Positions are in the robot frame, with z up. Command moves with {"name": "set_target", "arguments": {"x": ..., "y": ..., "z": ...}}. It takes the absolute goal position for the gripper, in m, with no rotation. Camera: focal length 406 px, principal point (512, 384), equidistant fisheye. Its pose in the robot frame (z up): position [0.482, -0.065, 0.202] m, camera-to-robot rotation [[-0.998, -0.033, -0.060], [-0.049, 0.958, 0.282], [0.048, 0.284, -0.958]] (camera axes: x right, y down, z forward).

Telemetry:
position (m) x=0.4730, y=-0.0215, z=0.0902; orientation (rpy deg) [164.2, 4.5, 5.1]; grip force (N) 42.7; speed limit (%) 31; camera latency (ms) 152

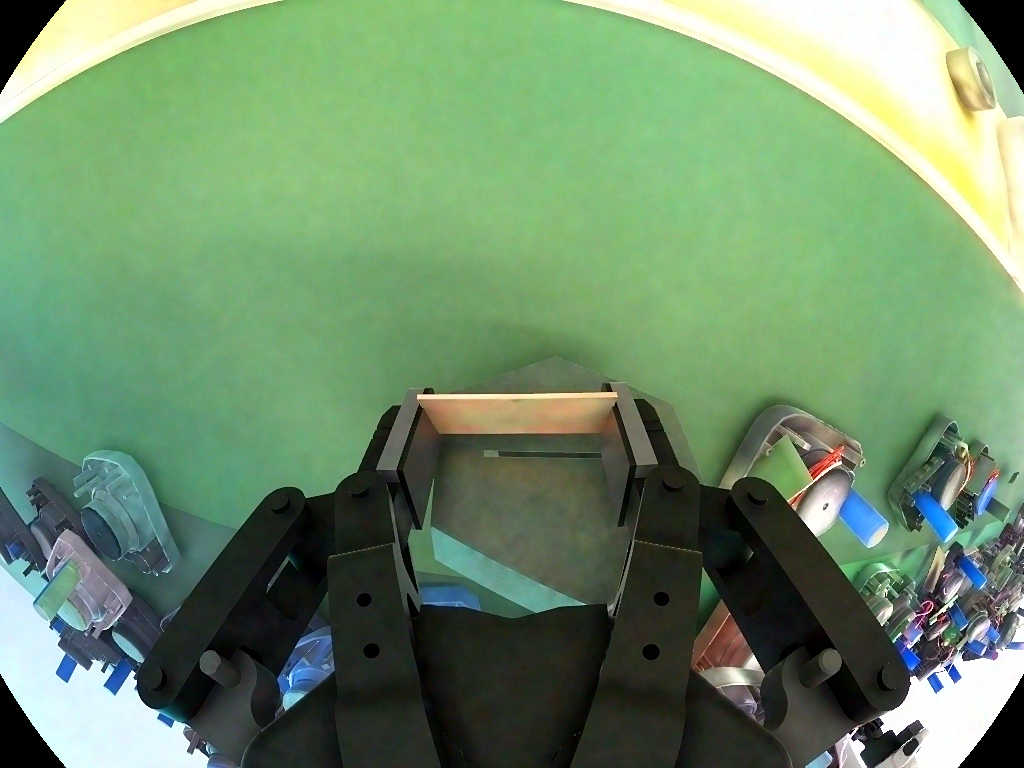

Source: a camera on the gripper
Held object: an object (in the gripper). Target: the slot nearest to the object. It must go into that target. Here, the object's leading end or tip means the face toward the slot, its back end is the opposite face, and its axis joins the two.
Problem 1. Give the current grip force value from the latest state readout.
42.7 N
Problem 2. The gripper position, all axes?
x=0.4730, y=-0.0215, z=0.0902
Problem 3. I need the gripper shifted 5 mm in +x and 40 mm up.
{"name": "set_target", "arguments": {"x": 0.4780, "y": -0.0215, "z": 0.1302}}
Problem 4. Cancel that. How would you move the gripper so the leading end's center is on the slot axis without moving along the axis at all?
{"name": "set_target", "arguments": {"x": 0.4520, "y": -0.0212, "z": 0.0889}}
